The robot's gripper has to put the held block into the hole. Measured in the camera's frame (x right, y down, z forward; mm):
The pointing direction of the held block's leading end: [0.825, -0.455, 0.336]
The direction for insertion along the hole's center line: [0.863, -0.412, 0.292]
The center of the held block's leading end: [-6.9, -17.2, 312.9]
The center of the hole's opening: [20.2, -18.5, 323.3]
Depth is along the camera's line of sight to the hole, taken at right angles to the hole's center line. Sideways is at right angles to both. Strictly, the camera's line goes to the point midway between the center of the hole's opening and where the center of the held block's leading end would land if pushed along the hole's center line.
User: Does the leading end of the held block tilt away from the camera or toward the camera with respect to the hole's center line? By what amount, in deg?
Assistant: 3 deg away

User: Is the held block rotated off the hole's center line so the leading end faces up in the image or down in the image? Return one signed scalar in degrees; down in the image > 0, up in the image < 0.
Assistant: -3

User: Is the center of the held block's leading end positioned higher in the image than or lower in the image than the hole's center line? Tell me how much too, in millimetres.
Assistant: 10.5 mm higher
